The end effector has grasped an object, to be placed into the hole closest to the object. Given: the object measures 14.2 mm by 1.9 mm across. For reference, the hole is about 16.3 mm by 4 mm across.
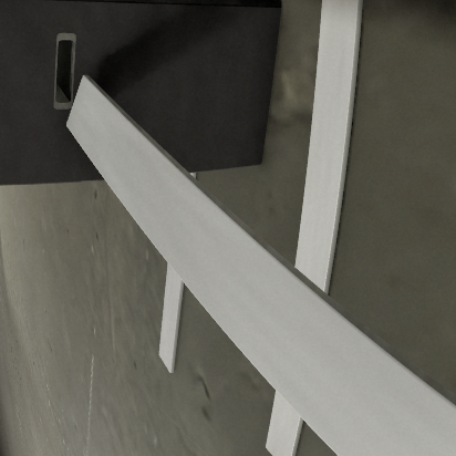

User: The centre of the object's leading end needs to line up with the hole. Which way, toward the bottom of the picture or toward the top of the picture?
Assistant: up
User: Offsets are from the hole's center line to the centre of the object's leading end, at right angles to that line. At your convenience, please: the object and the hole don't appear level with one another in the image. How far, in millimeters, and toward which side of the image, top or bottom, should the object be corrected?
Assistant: Toward the top, 7.4 mm
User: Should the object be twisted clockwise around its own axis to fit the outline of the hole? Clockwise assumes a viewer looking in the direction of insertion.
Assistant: no
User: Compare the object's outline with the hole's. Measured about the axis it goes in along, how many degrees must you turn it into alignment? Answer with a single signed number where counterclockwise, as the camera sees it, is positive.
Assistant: +16 degrees
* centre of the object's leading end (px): (77, 101)
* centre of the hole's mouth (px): (64, 71)
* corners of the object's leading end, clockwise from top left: (83, 74), (90, 76), (72, 127), (65, 125)
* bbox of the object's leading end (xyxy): [65, 74, 90, 127]
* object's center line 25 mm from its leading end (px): (109, 138)
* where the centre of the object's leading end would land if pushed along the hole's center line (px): (75, 98)
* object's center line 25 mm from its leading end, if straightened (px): (105, 138)
